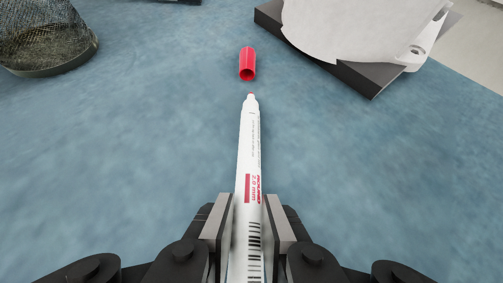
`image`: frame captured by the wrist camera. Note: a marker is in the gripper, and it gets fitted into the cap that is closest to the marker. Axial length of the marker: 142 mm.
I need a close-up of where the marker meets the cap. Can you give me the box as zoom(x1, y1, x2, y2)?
zoom(190, 50, 290, 150)
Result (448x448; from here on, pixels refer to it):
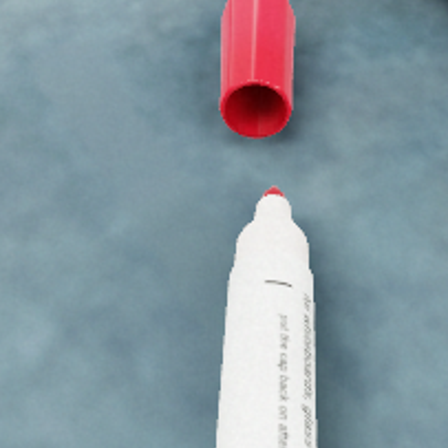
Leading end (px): (274, 189)
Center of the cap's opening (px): (255, 110)
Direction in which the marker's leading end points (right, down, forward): [0.02, -0.79, 0.62]
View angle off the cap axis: 40 deg
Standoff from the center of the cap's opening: 26.2 mm
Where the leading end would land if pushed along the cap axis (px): (275, 97)
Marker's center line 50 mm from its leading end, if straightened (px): (270, 417)
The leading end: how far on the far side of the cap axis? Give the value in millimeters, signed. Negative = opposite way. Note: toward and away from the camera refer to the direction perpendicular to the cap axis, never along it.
-3.6
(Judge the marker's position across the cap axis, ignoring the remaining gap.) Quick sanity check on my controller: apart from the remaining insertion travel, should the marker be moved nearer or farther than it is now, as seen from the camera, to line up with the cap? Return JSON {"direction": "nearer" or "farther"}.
{"direction": "farther"}
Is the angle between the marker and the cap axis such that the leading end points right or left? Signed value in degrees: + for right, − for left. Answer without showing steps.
1
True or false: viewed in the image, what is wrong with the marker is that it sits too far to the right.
True
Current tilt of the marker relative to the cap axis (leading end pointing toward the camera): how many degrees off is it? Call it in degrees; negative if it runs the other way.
-9
